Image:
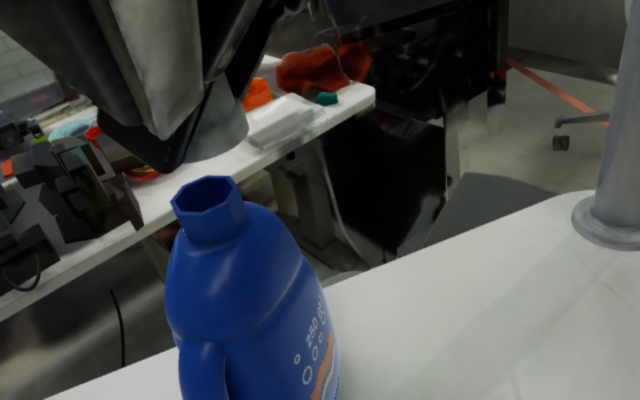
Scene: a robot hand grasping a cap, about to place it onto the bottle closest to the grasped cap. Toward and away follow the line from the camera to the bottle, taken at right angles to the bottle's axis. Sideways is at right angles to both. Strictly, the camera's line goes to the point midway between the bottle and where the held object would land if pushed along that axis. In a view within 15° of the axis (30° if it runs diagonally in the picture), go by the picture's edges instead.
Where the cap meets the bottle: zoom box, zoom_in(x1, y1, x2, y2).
zoom_in(120, 30, 320, 230)
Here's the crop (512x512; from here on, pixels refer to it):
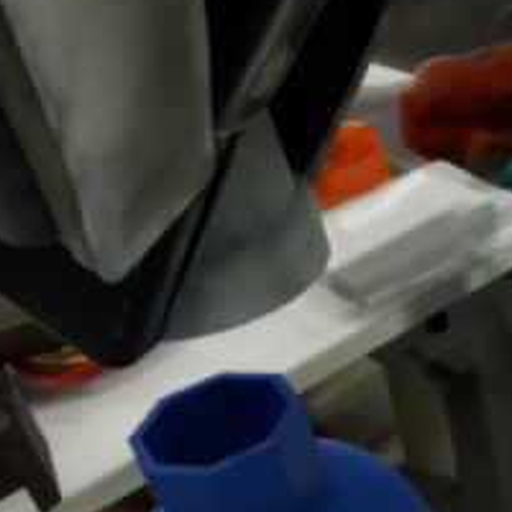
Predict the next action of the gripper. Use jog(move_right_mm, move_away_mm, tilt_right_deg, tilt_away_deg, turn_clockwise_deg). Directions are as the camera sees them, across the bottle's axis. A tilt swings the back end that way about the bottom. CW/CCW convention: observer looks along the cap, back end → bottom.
jog(-5.2, 0.0, 0, 0, 0)
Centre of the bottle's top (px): [215, 420]
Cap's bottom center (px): [214, 281]
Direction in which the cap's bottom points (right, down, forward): [0.18, 0.79, 0.59]
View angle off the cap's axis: 64 degrees
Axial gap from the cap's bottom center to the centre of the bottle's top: 16.1 mm
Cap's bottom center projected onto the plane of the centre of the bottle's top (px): [259, 404]
